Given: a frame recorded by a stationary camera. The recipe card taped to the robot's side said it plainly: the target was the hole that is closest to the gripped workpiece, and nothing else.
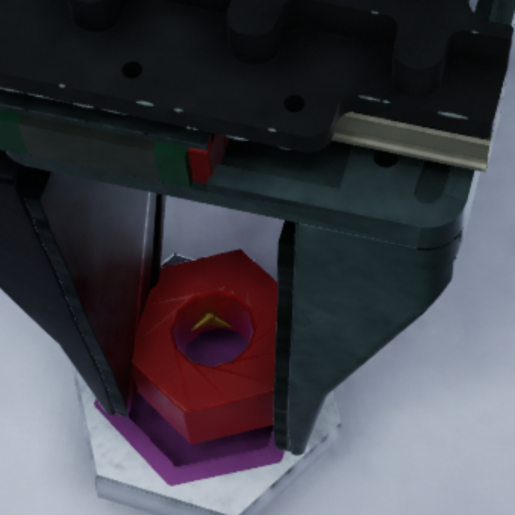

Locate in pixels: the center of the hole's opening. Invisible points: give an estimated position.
(204, 381)
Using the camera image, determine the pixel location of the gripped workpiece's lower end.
(219, 363)
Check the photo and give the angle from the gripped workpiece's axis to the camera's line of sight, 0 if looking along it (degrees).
26°
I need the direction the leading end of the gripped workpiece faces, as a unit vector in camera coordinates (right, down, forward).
[0.04, 0.48, 0.88]
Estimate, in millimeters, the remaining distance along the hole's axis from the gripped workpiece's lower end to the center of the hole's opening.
5.5 mm
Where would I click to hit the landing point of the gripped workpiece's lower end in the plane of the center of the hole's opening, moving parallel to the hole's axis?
(218, 373)
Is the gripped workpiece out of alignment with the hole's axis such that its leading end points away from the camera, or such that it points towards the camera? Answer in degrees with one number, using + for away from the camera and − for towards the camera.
-6
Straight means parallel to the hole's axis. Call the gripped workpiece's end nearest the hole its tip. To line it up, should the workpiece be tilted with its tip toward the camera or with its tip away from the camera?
Tilt it 6° with its tip away from the camera.
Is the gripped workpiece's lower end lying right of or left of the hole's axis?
right
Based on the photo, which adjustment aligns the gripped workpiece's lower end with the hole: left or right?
left
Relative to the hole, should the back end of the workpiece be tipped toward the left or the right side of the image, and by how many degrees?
Toward the right side, 7 degrees
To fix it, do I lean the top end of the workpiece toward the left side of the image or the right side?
Right side
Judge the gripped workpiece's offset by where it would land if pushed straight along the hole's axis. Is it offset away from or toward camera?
Away
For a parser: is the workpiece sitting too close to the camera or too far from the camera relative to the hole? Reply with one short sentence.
It is too far from the camera.
